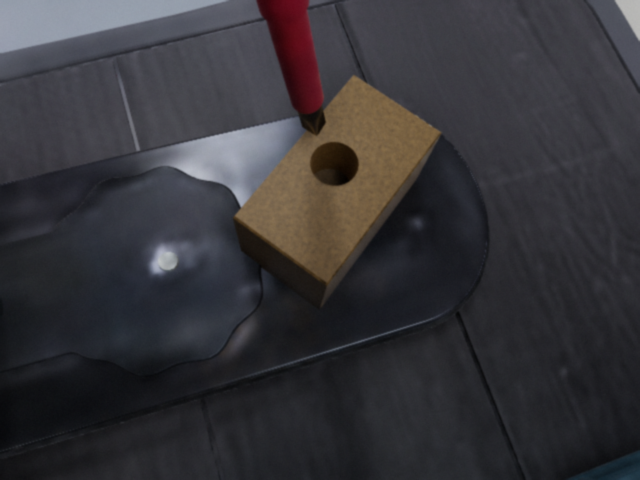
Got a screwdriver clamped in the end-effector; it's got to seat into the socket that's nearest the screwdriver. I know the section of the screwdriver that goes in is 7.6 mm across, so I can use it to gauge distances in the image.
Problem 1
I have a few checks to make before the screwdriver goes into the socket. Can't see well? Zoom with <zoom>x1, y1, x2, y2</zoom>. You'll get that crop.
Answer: <zoom>240, 60, 390, 210</zoom>
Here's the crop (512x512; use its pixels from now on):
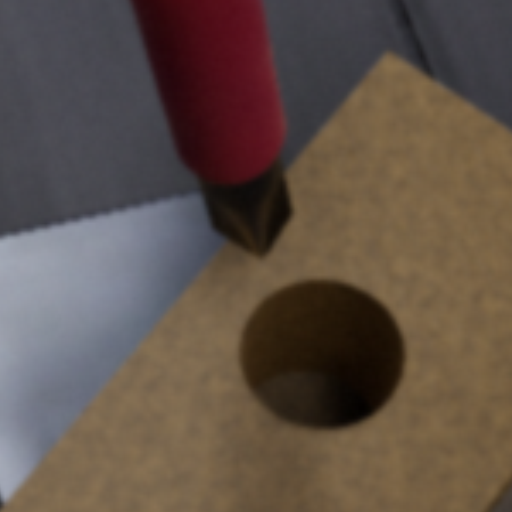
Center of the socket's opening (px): (322, 353)
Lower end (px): (260, 252)
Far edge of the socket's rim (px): (333, 279)
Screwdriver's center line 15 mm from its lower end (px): (233, 139)
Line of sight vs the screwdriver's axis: 31°
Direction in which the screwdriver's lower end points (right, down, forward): [0.11, 0.33, 0.94]
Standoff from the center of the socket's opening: 5.0 mm
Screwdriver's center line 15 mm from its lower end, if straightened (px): (272, 144)
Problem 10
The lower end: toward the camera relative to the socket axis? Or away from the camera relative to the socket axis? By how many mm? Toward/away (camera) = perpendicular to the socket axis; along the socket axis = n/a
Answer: 5.0 mm away
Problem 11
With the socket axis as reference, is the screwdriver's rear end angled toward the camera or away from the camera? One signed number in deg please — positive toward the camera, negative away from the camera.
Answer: 0
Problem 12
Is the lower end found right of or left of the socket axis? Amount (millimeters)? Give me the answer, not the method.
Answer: 5.7 mm left
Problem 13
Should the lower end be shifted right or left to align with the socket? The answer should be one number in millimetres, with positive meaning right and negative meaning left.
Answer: 5.7
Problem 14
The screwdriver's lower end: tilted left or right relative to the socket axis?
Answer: Right
